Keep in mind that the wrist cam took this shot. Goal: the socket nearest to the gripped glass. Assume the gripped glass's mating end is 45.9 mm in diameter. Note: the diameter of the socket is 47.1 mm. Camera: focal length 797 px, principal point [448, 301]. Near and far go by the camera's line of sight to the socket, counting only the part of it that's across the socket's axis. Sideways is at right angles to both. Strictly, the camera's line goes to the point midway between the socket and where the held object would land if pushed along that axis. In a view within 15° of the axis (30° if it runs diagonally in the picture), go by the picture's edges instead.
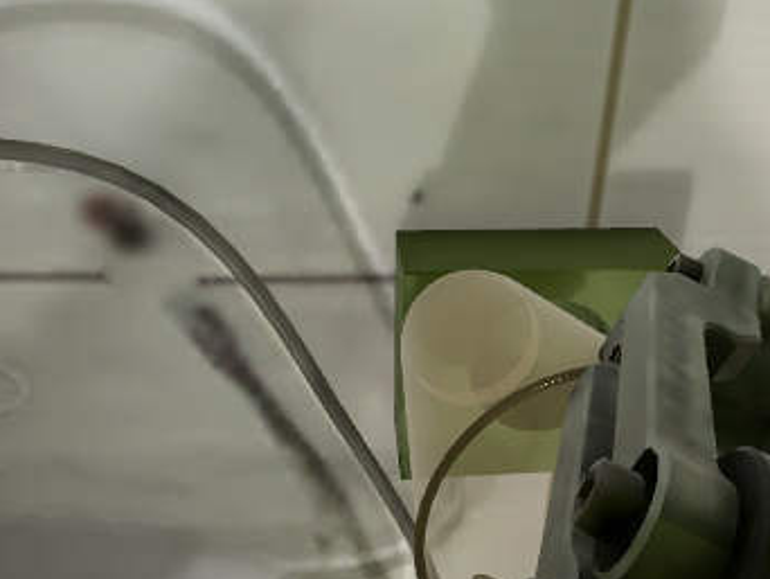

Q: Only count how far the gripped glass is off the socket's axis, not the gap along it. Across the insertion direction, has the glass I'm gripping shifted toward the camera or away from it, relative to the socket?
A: It has shifted toward the camera.
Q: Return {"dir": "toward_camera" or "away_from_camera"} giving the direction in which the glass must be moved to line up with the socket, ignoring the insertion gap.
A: {"dir": "away_from_camera"}
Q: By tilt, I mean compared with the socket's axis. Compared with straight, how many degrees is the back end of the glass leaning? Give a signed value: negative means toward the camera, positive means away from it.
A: -3°
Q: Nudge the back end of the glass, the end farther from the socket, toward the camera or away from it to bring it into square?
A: Away from it
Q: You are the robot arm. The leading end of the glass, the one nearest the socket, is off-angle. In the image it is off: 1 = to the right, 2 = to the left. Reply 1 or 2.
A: 2
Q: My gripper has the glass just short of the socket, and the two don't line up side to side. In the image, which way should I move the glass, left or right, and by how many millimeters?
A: Right, 17.7 mm
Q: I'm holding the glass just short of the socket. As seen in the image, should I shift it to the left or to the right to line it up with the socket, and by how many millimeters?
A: To the right, 17.7 mm
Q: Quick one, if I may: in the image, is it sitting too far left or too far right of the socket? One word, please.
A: left
